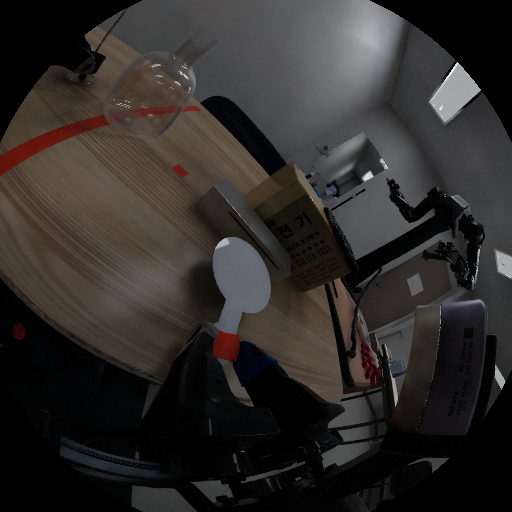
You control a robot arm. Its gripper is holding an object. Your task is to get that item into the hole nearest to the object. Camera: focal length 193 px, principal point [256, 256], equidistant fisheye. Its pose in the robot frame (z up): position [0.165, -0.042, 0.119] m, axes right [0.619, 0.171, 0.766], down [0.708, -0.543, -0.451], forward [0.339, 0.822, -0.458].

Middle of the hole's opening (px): [255, 242]
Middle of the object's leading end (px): [253, 248]
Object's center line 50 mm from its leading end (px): [240, 285]
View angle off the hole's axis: 31°
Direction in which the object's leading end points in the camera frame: [0.20, -0.66, 0.73]
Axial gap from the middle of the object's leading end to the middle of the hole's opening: 17.8 mm
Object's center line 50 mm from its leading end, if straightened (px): [242, 279]
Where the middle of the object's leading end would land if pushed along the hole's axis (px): [256, 239]

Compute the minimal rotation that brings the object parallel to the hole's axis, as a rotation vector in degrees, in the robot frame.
[-7, 0, -6]

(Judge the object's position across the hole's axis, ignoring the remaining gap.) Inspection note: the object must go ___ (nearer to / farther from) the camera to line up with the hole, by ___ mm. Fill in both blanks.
Farther from, 3.4 mm

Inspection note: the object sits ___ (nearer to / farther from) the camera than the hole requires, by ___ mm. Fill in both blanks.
Nearer to, 3.4 mm

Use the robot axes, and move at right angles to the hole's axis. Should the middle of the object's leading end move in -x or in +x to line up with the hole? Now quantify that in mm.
+x, 1.5 mm

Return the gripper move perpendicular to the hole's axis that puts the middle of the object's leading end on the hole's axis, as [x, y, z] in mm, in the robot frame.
[1.5, 0.0, -3.1]

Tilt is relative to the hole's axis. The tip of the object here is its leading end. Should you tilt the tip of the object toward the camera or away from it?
away

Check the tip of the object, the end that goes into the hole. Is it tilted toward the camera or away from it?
Toward the camera
